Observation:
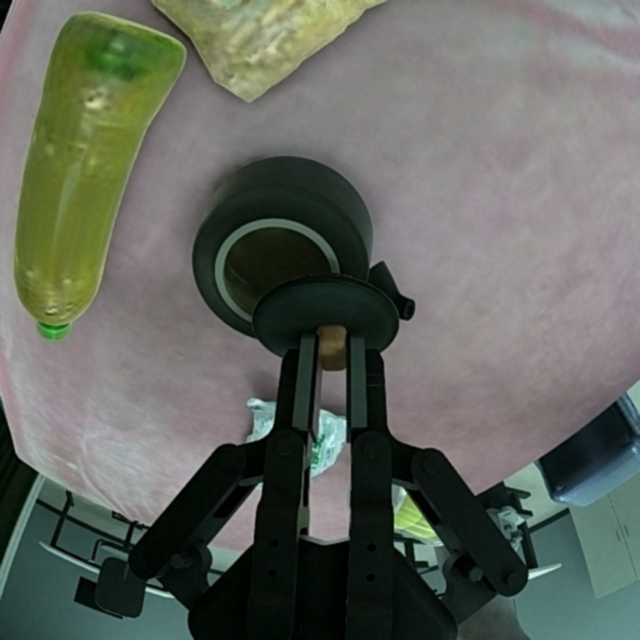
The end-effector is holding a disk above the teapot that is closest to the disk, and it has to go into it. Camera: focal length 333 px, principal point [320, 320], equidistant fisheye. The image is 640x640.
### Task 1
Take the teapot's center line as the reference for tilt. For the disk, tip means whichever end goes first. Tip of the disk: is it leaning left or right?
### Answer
Left.

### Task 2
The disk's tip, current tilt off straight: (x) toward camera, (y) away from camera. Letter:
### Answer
x

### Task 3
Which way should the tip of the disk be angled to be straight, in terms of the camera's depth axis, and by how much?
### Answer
Away from the camera, 16.1°

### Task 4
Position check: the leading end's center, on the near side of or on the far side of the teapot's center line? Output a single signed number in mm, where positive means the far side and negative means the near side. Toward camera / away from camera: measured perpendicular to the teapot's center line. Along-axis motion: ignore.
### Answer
2.8

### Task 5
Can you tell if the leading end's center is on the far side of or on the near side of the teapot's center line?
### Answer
Far side

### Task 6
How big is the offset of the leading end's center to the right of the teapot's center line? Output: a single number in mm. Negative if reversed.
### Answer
23.2

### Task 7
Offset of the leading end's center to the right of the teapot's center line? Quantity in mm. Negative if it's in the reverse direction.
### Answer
23.2

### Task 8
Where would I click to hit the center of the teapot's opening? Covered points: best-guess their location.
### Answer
[276, 279]

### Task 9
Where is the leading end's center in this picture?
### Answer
[325, 306]

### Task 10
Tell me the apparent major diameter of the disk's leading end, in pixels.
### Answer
98

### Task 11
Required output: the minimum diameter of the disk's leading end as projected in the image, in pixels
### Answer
63

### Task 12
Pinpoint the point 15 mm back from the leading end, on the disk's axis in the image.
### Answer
[325, 335]

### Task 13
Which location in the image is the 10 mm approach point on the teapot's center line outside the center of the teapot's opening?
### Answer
[273, 290]

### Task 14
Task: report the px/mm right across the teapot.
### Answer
2.2

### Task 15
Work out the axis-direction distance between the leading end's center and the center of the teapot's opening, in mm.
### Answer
12.7

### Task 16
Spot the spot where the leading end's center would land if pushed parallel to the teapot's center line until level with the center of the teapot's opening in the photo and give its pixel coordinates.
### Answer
[325, 290]
